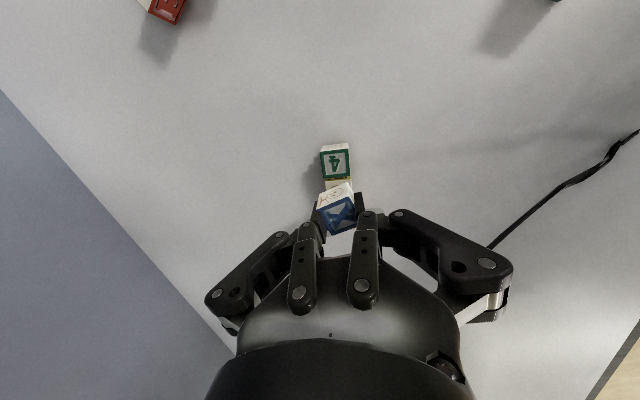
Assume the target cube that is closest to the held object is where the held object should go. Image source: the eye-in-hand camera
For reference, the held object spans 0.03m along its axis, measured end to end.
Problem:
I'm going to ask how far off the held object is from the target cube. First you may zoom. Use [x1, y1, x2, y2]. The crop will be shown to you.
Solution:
[280, 140, 380, 240]
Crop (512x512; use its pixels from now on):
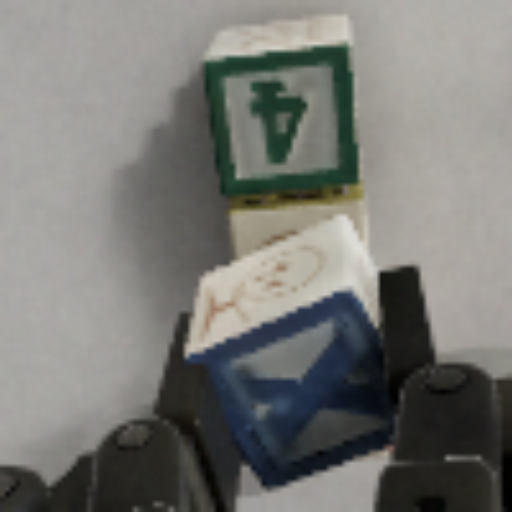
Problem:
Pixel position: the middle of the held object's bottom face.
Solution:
[306, 308]
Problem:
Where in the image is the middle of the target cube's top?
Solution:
[298, 238]
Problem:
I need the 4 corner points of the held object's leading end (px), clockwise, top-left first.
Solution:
[198, 276], [346, 209], [413, 341], [270, 398]
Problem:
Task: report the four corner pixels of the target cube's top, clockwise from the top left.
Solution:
[224, 211], [364, 197], [370, 265], [235, 278]
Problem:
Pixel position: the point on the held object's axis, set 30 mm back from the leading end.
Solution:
[304, 396]
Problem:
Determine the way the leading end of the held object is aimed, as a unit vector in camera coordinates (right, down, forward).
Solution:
[0.10, -0.46, 0.88]
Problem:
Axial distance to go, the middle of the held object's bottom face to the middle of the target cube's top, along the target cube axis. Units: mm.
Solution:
Unclear at this size: probably 17 to 39 mm. A closer look would settle it.
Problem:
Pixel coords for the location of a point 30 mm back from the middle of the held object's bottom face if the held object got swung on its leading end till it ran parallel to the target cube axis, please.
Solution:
[302, 394]
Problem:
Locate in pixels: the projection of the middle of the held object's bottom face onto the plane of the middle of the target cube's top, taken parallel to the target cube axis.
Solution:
[308, 239]
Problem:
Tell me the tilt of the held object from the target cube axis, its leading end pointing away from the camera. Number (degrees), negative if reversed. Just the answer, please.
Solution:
-1
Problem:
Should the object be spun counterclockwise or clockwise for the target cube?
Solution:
Clockwise
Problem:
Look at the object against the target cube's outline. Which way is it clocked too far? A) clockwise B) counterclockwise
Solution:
B
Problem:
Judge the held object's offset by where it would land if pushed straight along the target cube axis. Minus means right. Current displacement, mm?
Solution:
-2 mm
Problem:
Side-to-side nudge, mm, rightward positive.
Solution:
-2 mm
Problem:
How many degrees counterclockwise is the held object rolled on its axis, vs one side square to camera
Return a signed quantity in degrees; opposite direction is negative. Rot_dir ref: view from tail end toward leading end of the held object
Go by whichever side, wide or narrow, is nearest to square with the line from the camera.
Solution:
27
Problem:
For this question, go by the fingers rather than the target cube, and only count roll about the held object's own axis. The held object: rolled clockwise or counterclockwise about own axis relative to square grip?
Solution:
Counterclockwise
